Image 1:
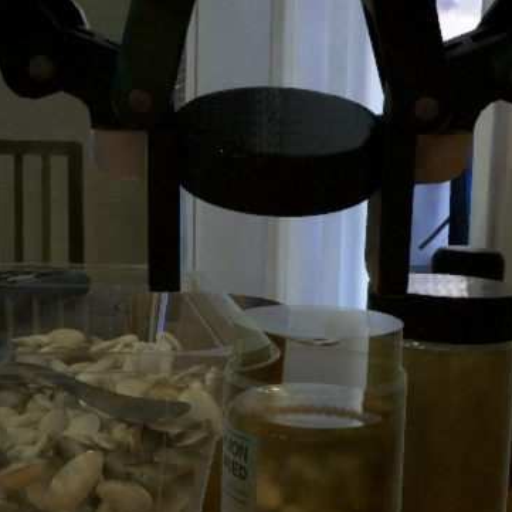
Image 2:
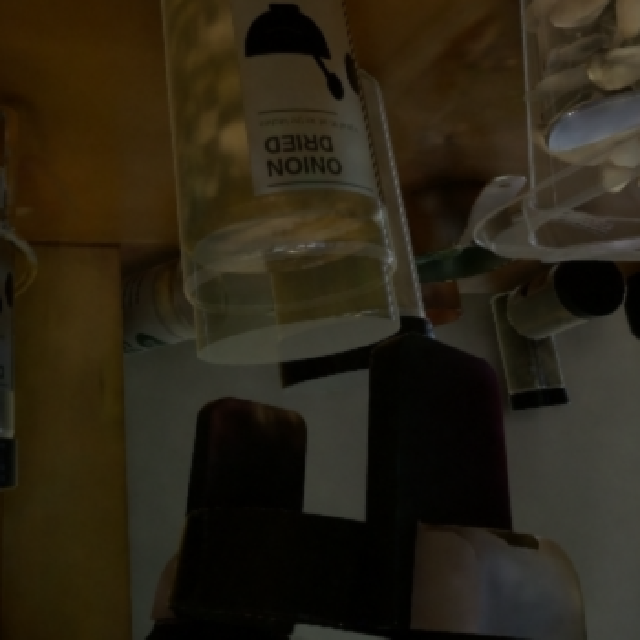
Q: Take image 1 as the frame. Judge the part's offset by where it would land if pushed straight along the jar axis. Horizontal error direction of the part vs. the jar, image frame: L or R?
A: L
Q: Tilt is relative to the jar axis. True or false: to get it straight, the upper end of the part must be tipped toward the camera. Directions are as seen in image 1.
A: False
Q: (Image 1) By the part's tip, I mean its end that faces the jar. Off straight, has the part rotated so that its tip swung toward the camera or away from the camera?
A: Away from the camera
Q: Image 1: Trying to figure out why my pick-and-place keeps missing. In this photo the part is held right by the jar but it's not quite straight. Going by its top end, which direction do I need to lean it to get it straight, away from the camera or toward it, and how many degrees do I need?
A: Away from the camera, 20°
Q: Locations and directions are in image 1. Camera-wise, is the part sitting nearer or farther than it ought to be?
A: nearer
